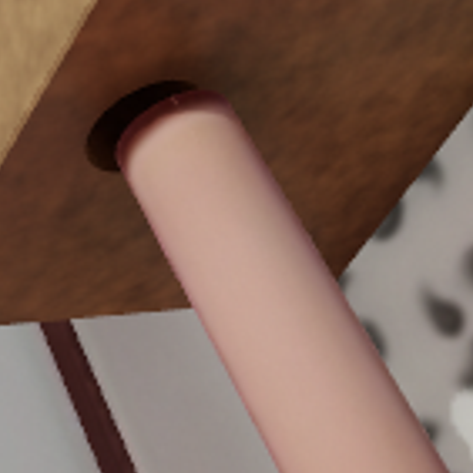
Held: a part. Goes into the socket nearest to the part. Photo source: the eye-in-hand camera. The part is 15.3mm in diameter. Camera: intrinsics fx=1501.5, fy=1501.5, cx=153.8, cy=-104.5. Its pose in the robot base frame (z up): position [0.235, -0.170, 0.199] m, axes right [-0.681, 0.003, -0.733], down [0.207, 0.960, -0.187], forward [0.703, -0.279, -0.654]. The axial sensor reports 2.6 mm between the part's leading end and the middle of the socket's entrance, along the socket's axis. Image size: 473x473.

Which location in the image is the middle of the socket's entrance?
(146, 127)
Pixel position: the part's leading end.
(173, 132)
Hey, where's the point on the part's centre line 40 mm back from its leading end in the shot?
(335, 421)
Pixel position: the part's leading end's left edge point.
(118, 163)
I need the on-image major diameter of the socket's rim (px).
133 px
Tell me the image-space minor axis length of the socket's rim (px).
73 px
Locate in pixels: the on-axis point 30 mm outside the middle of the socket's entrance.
(259, 328)
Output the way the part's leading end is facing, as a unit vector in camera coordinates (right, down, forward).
[-0.42, -0.67, 0.62]
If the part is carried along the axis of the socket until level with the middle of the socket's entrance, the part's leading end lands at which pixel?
(164, 116)
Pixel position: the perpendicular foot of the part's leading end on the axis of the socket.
(155, 142)
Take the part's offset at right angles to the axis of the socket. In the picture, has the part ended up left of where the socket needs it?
No
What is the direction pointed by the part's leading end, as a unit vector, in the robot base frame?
[0.58, -0.81, 0.03]
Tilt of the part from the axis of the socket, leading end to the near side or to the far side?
near side
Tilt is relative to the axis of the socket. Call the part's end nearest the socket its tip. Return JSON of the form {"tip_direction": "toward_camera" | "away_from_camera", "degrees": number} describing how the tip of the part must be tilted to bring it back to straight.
{"tip_direction": "away_from_camera", "degrees": 2}
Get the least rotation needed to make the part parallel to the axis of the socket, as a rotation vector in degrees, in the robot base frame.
[1, 1, 2]
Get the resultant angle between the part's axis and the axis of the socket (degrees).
3°
